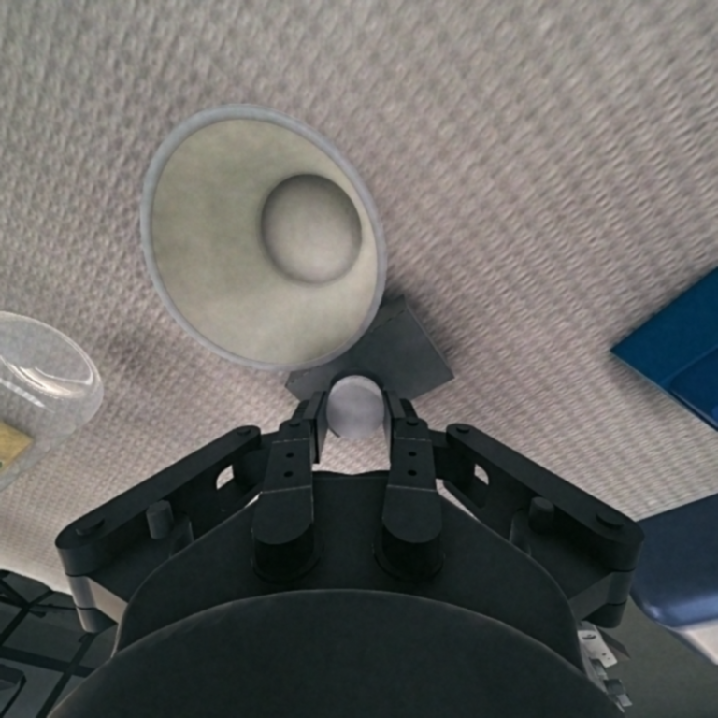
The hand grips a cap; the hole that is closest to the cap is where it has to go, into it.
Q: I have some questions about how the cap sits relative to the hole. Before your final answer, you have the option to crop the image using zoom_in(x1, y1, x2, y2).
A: zoom_in(280, 330, 400, 450)
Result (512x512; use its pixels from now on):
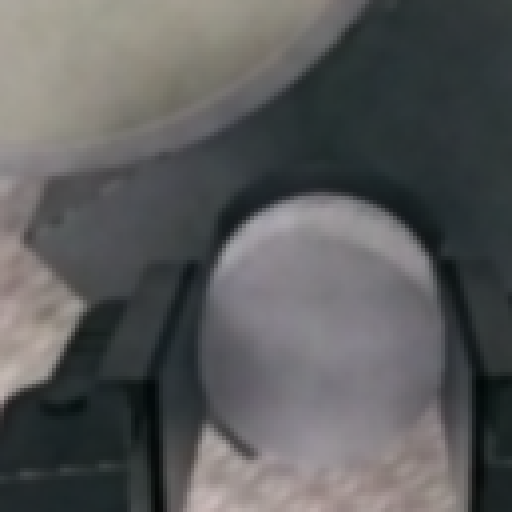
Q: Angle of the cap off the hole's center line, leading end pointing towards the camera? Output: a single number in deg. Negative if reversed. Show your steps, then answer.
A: Leading end at [323, 305]
10 mm back along its center line: [322, 333]
If it were straight, that would be at [319, 354]
The difference has a component of 18.7 px nearer to the camera
At about 5.87 px/mm, that's 18.7 / 5.87 = 3.2 mm
Its tail end leans asin(3.2 / 10) = 19° that way, so its leading end points further from the camera
=> -19
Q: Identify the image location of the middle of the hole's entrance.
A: [327, 264]
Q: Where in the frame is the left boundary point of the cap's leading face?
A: [208, 296]
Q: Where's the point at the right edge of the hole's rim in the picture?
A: [447, 273]
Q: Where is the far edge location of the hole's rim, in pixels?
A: [320, 355]
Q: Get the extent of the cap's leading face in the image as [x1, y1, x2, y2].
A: [208, 193, 438, 412]
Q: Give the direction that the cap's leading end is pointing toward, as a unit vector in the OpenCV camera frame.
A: [0.01, -0.21, 0.98]
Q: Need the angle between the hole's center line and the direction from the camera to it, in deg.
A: 37°
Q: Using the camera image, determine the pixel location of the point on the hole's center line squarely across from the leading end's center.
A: [324, 303]
